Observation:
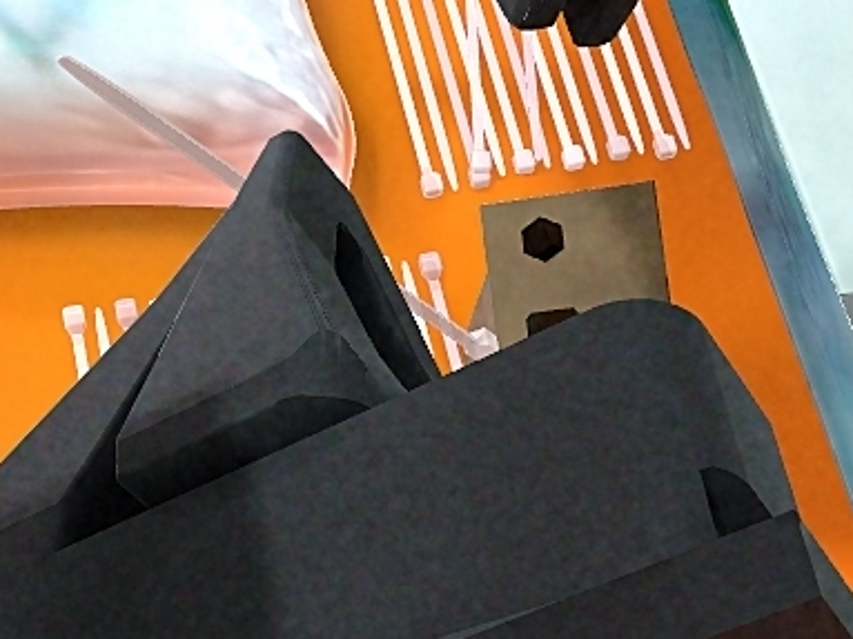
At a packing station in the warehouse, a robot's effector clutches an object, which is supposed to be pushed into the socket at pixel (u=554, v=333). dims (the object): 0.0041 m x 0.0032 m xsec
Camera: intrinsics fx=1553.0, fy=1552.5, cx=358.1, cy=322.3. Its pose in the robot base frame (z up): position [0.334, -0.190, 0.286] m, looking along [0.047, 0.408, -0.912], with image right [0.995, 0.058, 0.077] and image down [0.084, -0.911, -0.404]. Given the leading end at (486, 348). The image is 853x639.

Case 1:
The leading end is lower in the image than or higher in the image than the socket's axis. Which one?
lower

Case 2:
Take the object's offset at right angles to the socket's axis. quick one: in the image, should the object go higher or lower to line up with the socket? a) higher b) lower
a

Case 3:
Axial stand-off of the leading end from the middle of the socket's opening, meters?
Can't tell exactly from nearly end-on: probably 0.0000 to 0.0200 m. A look from the side would help.
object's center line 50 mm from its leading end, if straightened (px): (444, 321)

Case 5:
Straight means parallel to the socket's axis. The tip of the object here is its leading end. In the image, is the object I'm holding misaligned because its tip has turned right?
Yes

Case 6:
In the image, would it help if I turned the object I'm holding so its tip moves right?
No

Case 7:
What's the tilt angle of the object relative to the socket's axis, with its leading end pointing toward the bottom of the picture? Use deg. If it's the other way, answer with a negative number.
14

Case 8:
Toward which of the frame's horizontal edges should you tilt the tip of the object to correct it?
Toward the top edge
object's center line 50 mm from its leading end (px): (314, 227)

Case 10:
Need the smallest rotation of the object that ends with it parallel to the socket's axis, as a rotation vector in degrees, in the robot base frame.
[12, 18, 10]

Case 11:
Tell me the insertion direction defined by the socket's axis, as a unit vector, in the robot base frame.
[0.23, 0.34, -0.91]

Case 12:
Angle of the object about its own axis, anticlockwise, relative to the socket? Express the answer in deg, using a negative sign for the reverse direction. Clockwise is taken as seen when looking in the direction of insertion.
10

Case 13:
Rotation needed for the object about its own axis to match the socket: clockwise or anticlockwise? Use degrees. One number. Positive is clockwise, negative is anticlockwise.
10

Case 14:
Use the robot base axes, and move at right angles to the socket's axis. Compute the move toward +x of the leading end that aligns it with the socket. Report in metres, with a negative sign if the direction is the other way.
0.0092
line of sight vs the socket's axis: 5°
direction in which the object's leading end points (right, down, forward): [0.48, 0.31, 0.82]

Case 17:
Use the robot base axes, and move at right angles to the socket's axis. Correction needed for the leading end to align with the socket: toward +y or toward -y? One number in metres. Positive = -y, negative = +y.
-0.0023

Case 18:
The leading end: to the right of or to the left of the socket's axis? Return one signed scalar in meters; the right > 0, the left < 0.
-0.0097
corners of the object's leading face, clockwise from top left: (472, 344), (497, 334), (501, 353), (476, 363)
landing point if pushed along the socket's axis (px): (489, 350)
